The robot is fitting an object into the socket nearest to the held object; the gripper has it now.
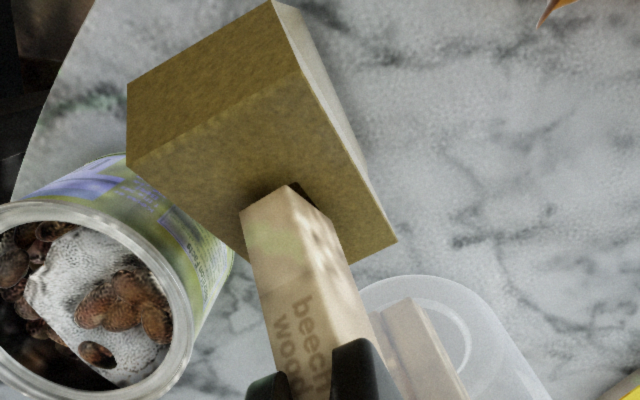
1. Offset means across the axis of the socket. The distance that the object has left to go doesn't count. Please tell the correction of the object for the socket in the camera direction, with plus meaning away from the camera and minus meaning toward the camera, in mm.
+7 mm

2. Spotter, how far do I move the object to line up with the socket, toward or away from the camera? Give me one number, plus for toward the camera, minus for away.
-7 mm

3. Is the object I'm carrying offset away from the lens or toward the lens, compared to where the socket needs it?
It's offset toward the lens.

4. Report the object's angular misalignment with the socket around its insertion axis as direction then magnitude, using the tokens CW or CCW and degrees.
CCW 7

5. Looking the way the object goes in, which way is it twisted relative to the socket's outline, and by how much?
Counterclockwise, 7°

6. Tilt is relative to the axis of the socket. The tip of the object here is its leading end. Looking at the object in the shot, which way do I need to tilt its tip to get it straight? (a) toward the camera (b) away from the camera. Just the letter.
b

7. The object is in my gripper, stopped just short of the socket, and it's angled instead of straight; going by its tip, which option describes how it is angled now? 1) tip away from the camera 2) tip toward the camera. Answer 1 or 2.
2
